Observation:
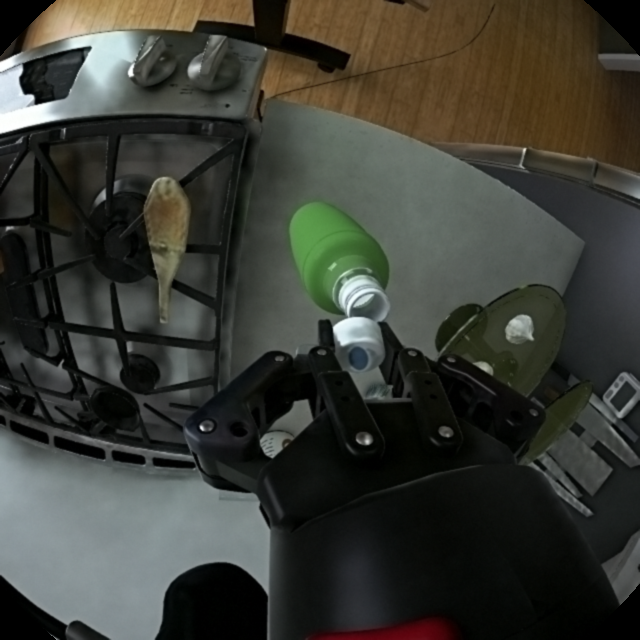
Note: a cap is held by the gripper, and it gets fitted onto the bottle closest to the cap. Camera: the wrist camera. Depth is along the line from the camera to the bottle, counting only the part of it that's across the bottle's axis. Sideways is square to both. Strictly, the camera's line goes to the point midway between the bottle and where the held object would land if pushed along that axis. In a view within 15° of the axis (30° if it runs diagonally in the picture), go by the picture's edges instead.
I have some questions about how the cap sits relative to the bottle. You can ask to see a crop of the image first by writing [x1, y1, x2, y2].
[280, 250, 410, 380]
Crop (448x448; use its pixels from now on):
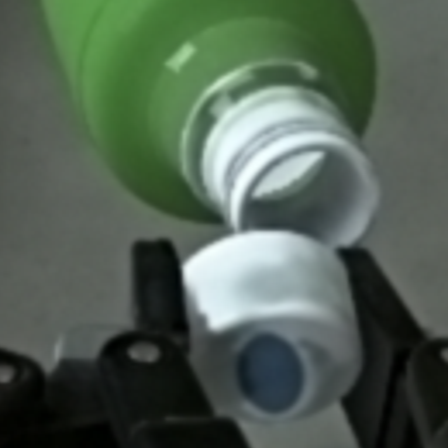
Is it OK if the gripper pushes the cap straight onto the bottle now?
Not yet. Tilt the cap's tail end 13° to the right and 7° toward the viewer, pivoting on its leading end. Move the cap 14 mm to the right and 5 mm toward the viewer. Then push it straight on.
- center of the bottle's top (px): (310, 210)
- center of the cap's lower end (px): (259, 295)
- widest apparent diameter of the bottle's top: 152 px
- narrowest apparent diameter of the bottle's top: 124 px
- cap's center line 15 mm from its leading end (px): (269, 365)
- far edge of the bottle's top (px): (337, 264)
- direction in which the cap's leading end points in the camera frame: [-0.03, -0.69, 0.72]
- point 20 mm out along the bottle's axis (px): (352, 276)
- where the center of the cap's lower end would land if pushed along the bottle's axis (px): (248, 273)
